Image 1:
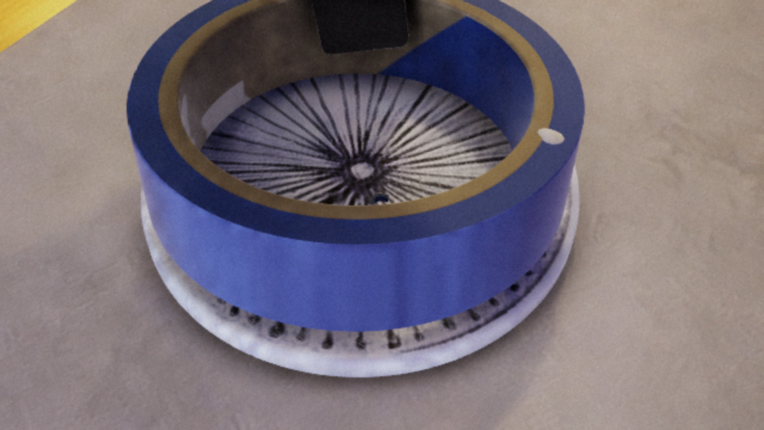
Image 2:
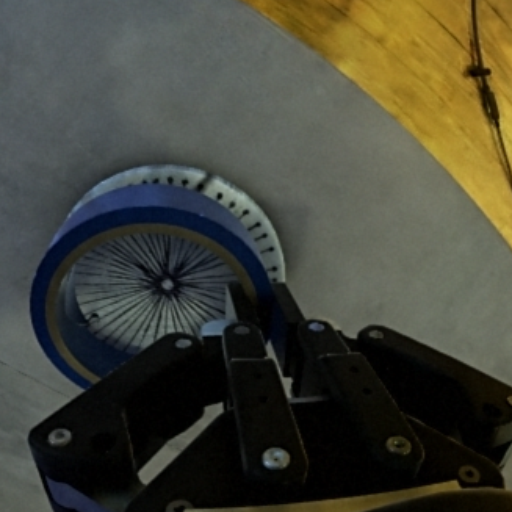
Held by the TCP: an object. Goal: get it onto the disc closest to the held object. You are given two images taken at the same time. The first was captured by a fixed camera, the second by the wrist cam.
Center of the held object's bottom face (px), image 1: (357, 168)
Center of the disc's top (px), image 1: (361, 172)
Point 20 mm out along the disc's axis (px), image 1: (360, 111)
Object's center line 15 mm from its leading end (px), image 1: (357, 116)
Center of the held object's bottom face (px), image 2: (153, 290)
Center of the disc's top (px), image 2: (166, 284)
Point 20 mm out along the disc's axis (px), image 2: (160, 309)
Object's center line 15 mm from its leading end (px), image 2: (152, 310)
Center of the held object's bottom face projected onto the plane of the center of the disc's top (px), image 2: (155, 282)
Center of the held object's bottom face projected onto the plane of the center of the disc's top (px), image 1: (357, 187)

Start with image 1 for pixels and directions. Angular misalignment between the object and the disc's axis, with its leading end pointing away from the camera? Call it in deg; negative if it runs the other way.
-6

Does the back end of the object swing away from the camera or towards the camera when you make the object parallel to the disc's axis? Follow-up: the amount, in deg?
6° towards

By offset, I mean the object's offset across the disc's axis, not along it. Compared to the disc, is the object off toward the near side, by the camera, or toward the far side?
Toward the near side, 4.7 mm.

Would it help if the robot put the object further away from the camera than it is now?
Yes

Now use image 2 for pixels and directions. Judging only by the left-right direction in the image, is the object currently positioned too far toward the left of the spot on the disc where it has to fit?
Yes

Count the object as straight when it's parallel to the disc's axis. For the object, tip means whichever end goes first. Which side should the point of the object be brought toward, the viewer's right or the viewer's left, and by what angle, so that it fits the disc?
The viewer's right, 6°
